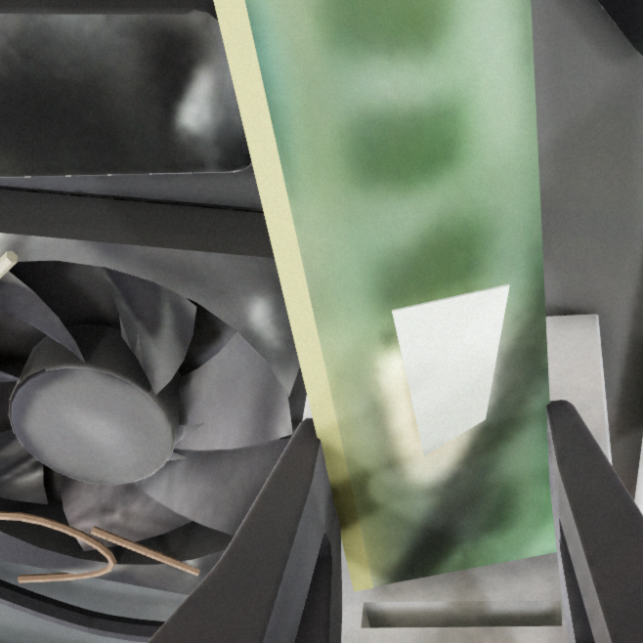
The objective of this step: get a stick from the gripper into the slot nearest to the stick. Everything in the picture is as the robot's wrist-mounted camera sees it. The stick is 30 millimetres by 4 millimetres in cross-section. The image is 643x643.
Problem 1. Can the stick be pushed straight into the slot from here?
Not yet. Roll the stick 13° clockwise, as seen from its tail end. Then slide it straight in.
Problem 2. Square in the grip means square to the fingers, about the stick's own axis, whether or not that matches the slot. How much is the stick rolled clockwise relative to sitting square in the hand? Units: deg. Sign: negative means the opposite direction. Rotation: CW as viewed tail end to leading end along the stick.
-9
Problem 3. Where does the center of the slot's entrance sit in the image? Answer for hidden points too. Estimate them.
[460, 614]
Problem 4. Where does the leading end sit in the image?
[453, 561]
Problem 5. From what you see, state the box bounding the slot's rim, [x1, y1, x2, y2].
[360, 600, 562, 628]
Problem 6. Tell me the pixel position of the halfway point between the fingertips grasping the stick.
[438, 438]
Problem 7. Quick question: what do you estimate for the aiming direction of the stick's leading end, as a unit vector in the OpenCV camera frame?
[0.14, 0.76, 0.64]
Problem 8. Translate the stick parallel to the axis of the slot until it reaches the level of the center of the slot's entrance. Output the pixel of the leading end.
[462, 614]
